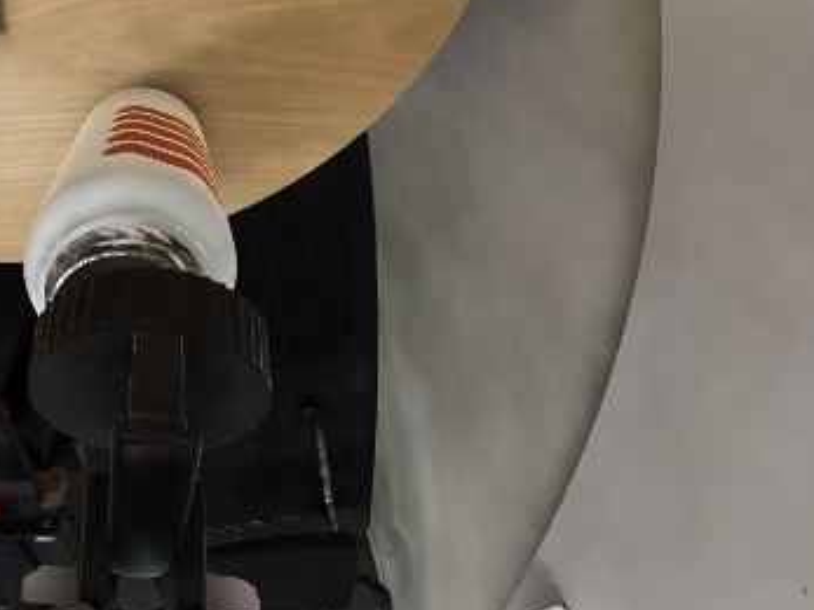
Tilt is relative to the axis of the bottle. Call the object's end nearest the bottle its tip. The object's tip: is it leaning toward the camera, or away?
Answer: toward
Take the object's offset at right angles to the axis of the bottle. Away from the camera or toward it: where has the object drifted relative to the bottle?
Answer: Toward it
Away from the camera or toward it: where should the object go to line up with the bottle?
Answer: Away from it
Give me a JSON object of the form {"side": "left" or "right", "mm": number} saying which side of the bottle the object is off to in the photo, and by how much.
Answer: {"side": "right", "mm": 9}
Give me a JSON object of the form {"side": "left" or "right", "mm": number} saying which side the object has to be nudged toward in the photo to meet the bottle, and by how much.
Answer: {"side": "left", "mm": 9}
